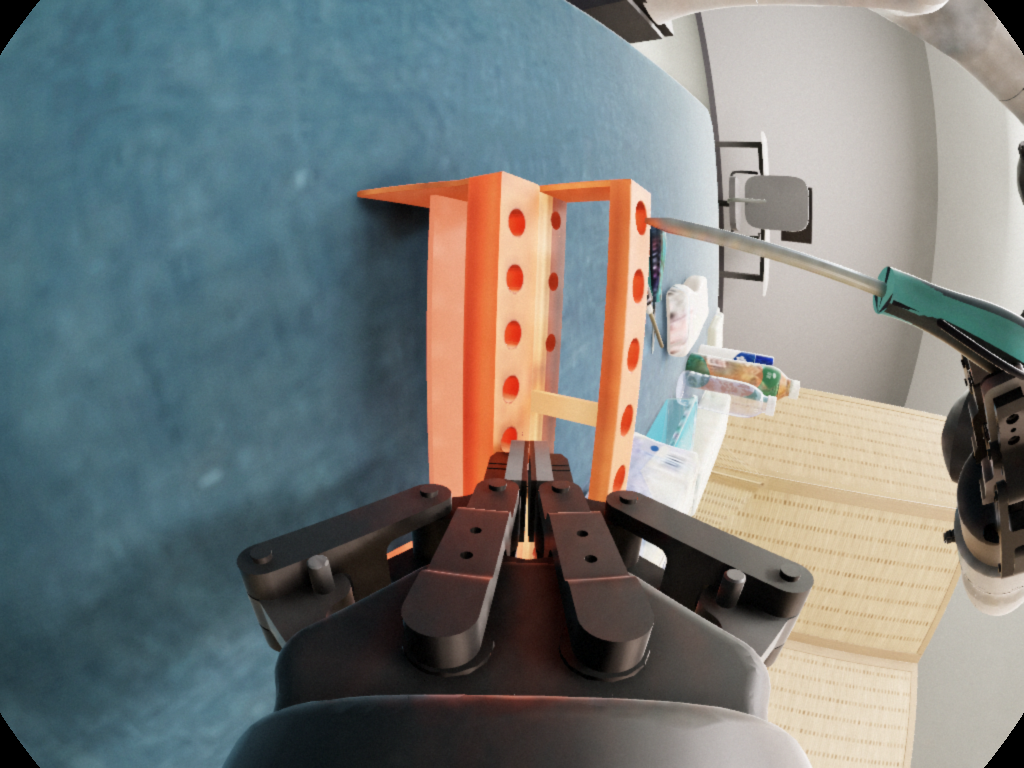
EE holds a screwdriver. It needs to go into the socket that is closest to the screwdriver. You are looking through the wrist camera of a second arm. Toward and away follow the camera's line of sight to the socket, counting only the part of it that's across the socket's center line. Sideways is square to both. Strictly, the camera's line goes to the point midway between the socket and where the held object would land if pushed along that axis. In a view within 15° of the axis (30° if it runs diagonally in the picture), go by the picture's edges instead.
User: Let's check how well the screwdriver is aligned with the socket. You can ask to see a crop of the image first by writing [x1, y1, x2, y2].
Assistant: [620, 170, 720, 270]
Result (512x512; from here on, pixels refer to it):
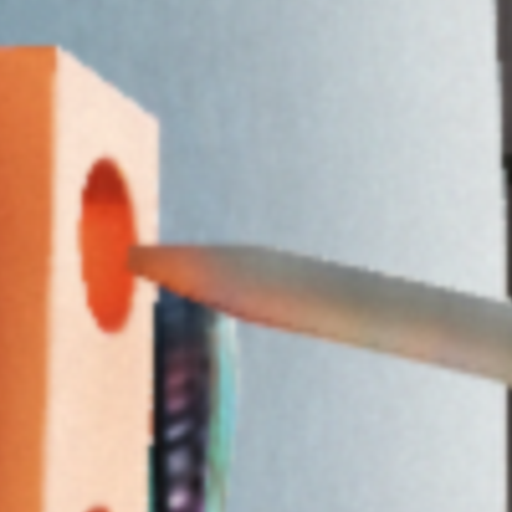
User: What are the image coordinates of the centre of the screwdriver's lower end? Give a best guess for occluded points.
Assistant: (128, 257)
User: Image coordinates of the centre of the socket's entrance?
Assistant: (110, 246)
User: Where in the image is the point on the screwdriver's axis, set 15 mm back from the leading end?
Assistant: (334, 301)
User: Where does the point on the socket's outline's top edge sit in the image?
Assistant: (107, 158)
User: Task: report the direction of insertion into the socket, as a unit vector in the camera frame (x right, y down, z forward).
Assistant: [-0.80, -0.16, 0.57]
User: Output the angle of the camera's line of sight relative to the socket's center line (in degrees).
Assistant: 71
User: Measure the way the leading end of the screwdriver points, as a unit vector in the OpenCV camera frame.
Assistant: [-0.90, -0.27, 0.35]
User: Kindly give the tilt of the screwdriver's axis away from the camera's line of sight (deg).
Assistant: 82
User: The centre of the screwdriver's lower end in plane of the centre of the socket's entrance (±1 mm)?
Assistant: yes
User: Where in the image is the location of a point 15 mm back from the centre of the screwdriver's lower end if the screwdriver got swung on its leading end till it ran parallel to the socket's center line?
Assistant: (332, 261)
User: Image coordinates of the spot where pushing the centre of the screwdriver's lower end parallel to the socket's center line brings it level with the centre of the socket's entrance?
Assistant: (118, 257)
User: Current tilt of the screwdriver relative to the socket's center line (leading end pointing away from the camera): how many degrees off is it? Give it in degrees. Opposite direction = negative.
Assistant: -11
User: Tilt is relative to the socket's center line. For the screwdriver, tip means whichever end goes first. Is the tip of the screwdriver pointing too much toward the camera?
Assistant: Yes
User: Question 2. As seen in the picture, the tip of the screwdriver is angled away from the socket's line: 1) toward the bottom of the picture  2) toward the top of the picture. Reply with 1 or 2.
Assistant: 2
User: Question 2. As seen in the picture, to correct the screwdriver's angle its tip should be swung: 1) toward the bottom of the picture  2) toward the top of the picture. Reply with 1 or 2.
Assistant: 1
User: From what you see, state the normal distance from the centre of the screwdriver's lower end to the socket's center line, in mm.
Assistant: 2
